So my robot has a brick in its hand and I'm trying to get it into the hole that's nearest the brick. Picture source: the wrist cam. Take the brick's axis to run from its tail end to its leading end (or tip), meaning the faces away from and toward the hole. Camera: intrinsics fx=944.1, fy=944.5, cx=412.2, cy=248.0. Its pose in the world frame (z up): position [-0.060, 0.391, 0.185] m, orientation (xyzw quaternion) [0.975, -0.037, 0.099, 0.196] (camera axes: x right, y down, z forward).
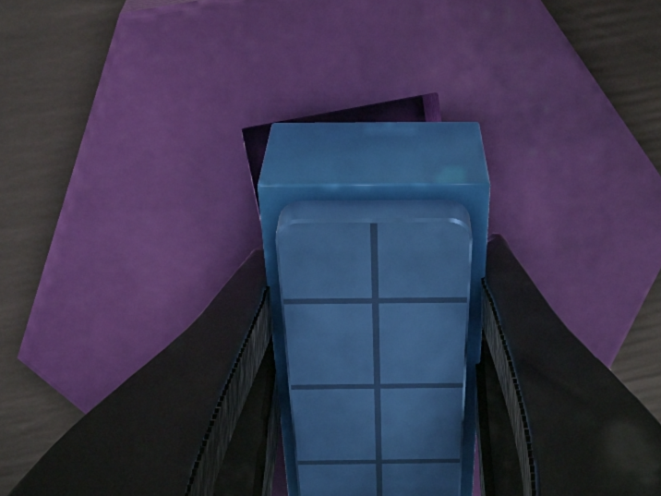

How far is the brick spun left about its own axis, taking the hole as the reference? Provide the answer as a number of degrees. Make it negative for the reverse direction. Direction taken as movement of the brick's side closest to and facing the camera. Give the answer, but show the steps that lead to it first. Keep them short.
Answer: Across its leading end, its midline runs from [285, 291] to [471, 289]
Matched to the hole, that would run from [287, 299] to [471, 280]
So it's rolled about 7° right
So: -7
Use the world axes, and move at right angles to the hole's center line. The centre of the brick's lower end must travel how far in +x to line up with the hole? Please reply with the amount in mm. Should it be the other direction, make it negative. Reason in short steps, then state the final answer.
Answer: Move right ≈ -1.1 mm, along [0.95, 0.30, 0.00]
Move away from the camera ≈ 3.0 mm, along [0.30, -0.95, 0.00]
x: -1.1 × 0.95 + 3.0 × 0.3 = -0.1 mm
So: -0.1
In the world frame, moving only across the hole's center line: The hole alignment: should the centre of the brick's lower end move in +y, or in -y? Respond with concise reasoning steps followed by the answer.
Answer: Move right ≈ -1.1 mm, along [0.95, 0.30, 0.00]
Move away from the camera ≈ 3.0 mm, along [0.30, -0.95, 0.00]
y: -1.1 × 0.3 + 3.0 × -0.95 = -3.2 mm
So: -y
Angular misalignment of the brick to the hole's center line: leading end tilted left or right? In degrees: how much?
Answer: right, 14°
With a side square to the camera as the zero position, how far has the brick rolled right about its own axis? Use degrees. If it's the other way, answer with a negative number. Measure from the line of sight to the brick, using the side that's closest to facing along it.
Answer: -1
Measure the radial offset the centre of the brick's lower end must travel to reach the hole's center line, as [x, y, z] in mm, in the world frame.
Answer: [-0.1, -3.2, 0.0]
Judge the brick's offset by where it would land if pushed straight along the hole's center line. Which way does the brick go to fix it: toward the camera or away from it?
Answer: Away from the camera, 3.0 mm.
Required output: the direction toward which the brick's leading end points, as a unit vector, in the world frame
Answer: [0.19, 0.19, -0.96]
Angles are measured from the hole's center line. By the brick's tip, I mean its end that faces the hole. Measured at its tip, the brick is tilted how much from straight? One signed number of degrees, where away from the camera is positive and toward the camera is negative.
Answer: -7°
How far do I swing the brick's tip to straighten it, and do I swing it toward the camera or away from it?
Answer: 7°, away from the camera
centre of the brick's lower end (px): [378, 290]
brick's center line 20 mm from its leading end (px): [377, 367]
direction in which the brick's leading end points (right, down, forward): [-0.02, -0.55, 0.83]
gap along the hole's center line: 9.5 mm
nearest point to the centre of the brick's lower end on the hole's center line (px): [379, 307]
